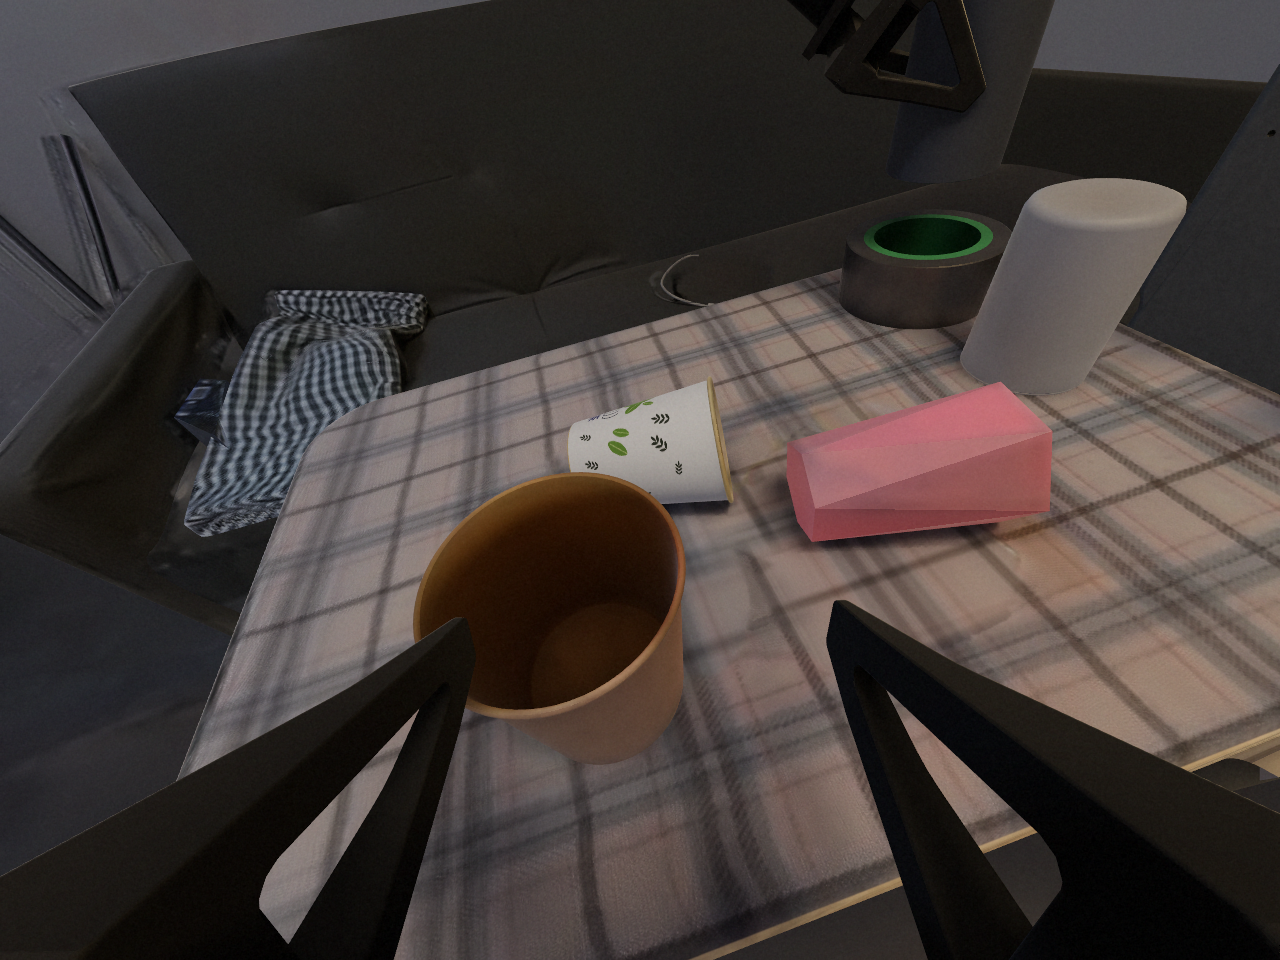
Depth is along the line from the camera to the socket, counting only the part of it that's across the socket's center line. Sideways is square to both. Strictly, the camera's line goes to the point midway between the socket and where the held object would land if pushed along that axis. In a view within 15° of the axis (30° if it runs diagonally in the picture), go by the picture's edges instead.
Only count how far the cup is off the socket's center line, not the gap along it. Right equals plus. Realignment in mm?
2.5 mm
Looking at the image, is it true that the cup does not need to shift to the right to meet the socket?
No
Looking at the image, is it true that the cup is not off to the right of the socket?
Yes
